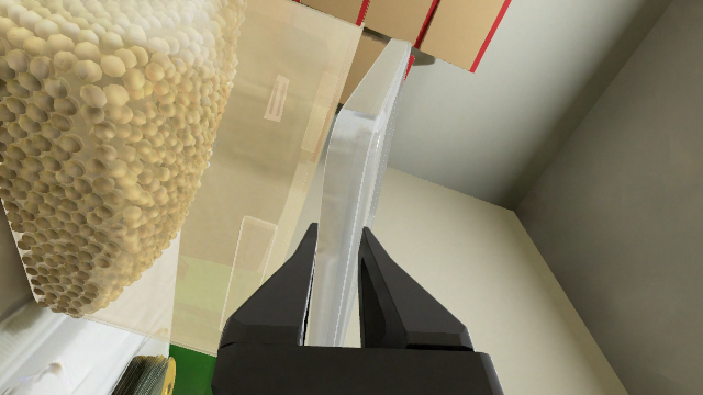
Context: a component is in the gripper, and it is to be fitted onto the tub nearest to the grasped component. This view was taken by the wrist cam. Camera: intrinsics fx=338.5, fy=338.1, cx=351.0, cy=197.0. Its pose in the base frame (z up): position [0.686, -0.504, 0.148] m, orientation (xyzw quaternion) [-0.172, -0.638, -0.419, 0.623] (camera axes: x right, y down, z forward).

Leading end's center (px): (354, 193)
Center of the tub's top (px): (313, 175)
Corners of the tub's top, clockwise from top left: (366, 19), (331, 122), (242, 384), (308, 189)
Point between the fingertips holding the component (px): (338, 234)
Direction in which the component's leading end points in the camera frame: [-0.97, -0.22, 0.10]
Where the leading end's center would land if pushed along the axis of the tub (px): (312, 178)
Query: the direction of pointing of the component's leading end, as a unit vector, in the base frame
[-0.06, 0.24, -0.97]
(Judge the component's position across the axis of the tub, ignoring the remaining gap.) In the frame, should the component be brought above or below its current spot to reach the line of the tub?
Above
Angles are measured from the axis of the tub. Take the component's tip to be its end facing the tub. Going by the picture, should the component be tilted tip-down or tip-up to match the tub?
tip-up
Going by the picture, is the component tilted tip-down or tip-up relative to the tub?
tip-down
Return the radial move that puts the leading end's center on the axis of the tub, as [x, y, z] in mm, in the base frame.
[-2.1, -1.8, 0.0]
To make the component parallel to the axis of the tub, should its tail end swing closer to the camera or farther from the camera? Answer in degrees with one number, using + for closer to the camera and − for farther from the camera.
-13
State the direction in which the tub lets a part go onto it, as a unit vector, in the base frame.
[0.00, 0.00, -1.00]
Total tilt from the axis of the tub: 14 deg
